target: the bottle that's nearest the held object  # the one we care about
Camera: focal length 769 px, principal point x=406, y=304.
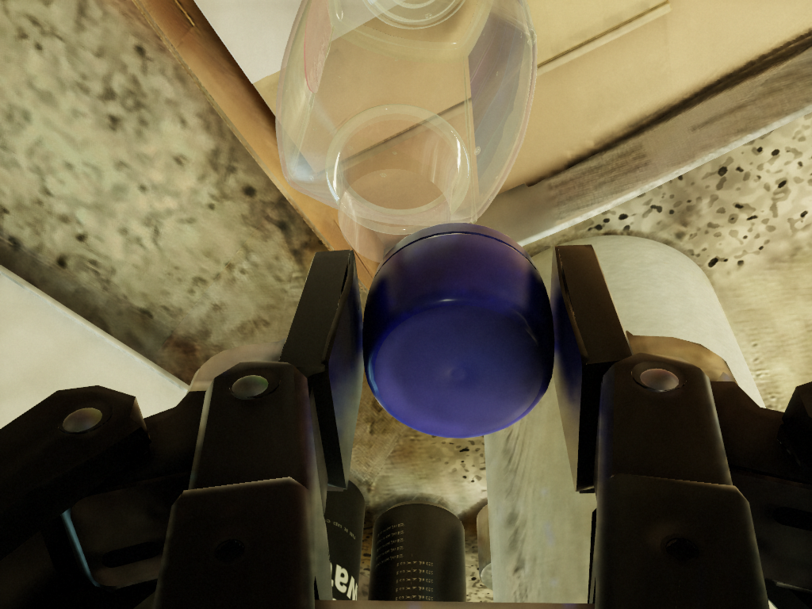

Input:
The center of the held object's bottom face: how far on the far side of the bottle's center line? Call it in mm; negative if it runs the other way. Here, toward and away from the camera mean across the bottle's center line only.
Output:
-1

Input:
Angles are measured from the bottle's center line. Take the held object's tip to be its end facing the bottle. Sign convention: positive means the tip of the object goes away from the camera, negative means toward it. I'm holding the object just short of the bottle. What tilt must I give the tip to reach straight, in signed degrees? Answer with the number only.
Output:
-5
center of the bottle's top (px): x=394, y=219
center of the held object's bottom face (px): x=456, y=295
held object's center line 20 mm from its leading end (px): x=458, y=367
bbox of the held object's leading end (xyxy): [371, 219, 542, 362]
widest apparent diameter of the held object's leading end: 171 px
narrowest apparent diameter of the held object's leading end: 142 px
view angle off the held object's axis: 33°
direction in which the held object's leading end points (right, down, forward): [0.04, -0.56, 0.83]
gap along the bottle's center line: 26 mm
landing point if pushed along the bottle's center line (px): x=454, y=216
